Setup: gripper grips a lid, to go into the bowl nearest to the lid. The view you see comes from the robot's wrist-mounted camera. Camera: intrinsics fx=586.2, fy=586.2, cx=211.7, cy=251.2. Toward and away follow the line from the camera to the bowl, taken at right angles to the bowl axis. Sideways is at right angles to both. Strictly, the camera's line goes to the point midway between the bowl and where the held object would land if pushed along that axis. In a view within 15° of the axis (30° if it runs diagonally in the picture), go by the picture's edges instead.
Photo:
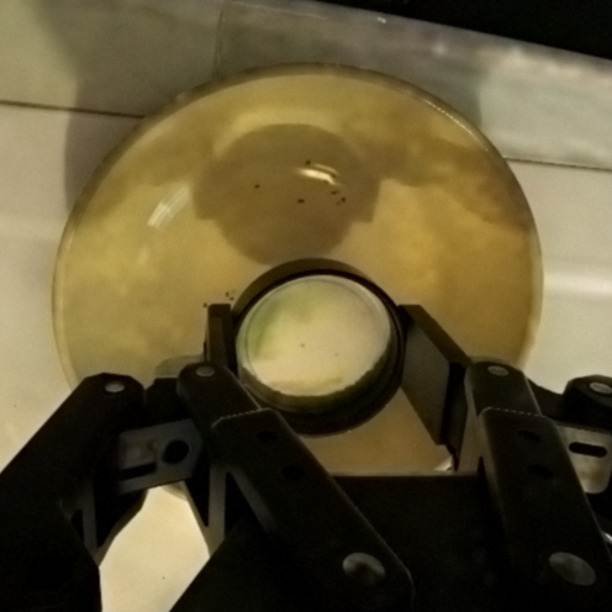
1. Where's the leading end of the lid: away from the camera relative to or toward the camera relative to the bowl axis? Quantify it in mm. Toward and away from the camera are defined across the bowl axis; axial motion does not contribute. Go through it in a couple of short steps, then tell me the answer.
Leading end at (309,338), bowl at (297,318)
Gap along the axis ≈ 2.3 mm
Pushed straight in, it lands at (308,335)
Its miss has a component of 20.0 px away from the camera
Scale that way ≈ 3.13 px/mm
Offset = 20.0 / 3.13 = 6.4 mm
Final answer: 6.4 mm away

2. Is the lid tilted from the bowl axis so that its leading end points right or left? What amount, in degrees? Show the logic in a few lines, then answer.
Leading end at (309,338)
10 mm back along its center line: (316,353)
If it were straight, that would be at (315,353)
The difference has a component of 0.9 px right
At about 3.65 px/mm, that's 0.9 / 3.65 = 0.2 mm
Its tail end leans asin(0.2 / 10) = 1° that way, so its leading end points left
Final answer: 1° left

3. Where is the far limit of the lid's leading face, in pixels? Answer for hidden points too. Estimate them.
(337,408)

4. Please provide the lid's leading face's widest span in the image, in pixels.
171

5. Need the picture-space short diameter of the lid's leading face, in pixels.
155

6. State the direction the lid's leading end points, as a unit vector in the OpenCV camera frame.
[-0.03, -0.27, 0.96]

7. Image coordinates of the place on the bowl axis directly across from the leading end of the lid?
(298,321)

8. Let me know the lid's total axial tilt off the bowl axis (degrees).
1
